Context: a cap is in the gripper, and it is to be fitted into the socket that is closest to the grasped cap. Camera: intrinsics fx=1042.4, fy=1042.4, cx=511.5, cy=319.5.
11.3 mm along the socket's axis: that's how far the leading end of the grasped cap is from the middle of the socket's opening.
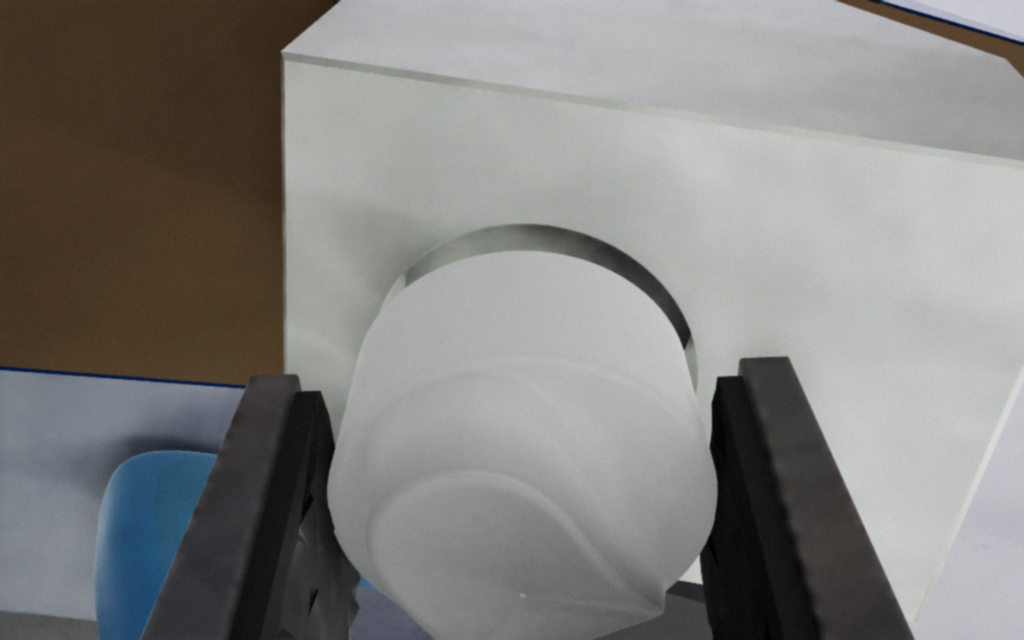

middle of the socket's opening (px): [531, 372]
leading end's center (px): [521, 392]
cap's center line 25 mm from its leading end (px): [523, 602]
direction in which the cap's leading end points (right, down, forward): [0.00, -0.58, 0.82]
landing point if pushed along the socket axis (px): [535, 331]
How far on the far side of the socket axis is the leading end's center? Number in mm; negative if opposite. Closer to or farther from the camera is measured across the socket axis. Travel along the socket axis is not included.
-5.1
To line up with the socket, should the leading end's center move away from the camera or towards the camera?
away
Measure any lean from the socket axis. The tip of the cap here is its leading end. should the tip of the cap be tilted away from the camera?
yes
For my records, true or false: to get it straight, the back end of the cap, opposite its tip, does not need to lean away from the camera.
True
